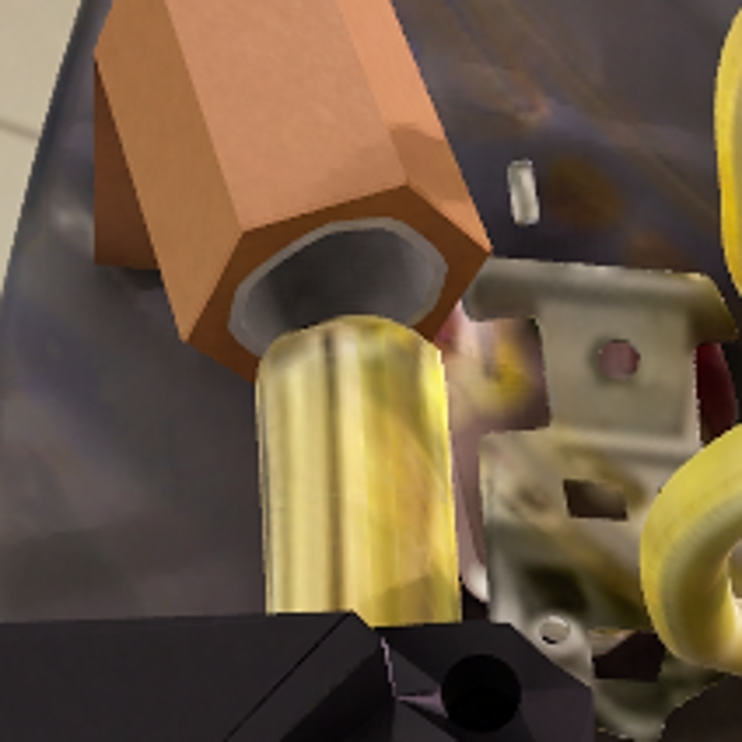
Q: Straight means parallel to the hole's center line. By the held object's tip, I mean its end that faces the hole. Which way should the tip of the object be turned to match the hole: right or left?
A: Left
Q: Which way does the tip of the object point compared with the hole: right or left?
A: Right
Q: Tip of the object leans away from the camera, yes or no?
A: No
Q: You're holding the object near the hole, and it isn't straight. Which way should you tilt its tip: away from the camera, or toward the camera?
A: away
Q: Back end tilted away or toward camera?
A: away
